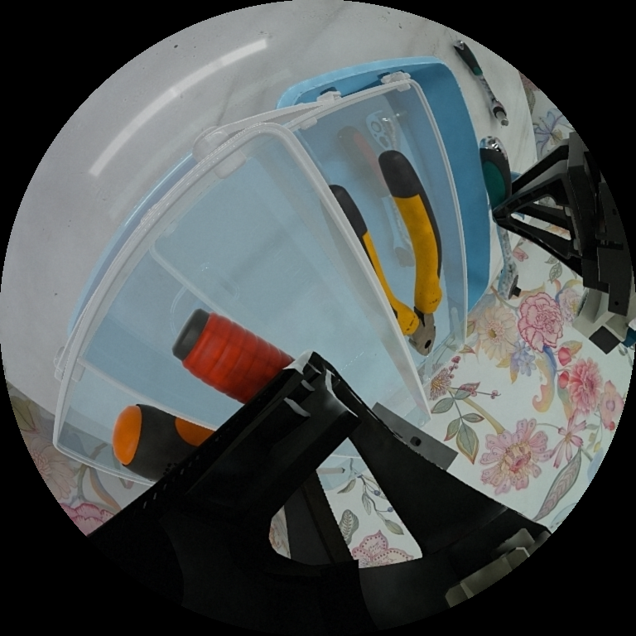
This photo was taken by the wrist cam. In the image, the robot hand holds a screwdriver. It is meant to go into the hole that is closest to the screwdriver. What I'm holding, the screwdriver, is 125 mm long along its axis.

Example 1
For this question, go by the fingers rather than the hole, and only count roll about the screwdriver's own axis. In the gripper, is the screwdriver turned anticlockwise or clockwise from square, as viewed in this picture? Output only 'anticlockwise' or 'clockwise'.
anticlockwise
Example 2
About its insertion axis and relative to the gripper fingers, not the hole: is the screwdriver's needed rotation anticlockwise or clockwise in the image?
clockwise
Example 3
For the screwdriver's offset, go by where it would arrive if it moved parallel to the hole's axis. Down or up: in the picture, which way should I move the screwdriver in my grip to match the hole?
down
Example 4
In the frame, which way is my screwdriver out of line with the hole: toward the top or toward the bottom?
top
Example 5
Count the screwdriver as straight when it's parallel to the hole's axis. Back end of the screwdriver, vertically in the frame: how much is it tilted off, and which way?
4.7°, up
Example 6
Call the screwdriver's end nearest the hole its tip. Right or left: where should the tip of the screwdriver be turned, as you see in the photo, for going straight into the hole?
left
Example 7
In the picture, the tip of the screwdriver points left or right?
right
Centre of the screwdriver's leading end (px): (400, 436)
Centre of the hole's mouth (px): (415, 441)
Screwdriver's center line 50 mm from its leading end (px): (357, 420)
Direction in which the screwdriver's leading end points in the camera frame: [0.65, 0.54, 0.53]
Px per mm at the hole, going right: 1.6
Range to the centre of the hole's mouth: 14.3 cm
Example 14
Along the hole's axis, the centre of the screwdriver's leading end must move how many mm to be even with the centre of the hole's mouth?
Unclear from nearly end-on: roughly 0 to 13 mm. A side view would help.
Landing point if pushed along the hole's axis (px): (402, 436)
